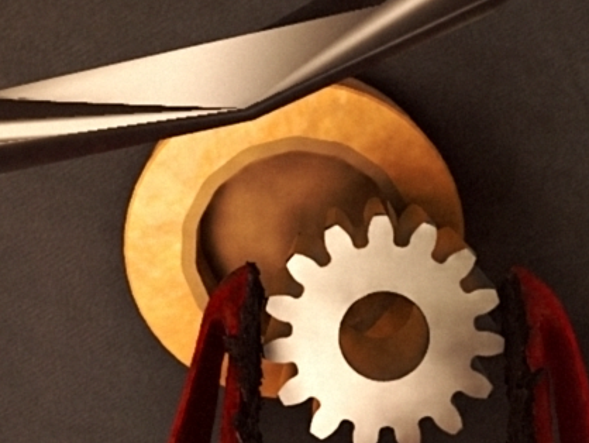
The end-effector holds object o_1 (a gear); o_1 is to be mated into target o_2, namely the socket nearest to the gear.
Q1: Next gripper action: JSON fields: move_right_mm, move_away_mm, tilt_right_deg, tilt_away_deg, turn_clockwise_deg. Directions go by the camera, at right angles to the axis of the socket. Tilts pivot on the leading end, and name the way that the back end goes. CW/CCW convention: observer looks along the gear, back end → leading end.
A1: {"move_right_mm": -13.4, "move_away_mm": -10.8, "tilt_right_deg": 3, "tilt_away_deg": 14, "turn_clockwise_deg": 0}
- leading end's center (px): (376,300)
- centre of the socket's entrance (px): (298,249)
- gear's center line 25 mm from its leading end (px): (383,336)
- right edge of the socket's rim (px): (398,225)
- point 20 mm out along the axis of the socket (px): (304,291)
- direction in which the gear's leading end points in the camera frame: [-0.01, -0.04, 1.00]

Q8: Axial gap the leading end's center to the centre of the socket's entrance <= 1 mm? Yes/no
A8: no
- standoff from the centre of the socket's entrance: 10 mm
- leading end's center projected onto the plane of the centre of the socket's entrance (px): (369,279)
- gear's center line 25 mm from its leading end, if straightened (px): (398,365)
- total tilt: 14 degrees
